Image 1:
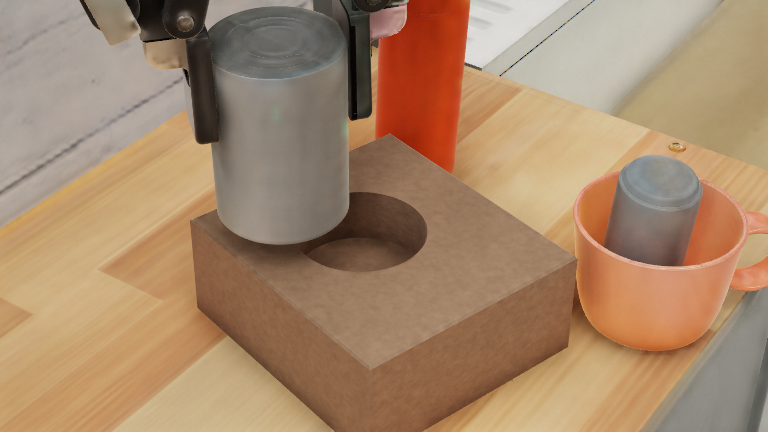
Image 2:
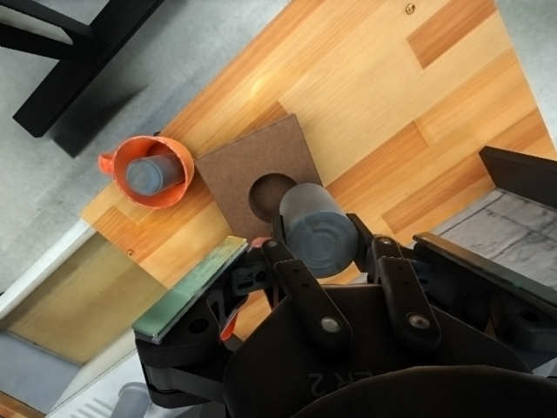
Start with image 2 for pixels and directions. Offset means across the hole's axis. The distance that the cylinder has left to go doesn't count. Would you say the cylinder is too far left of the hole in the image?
No
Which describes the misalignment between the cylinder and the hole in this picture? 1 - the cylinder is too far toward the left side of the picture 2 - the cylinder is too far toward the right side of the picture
2
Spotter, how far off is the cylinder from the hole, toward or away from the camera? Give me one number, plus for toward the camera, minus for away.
-8.8 mm
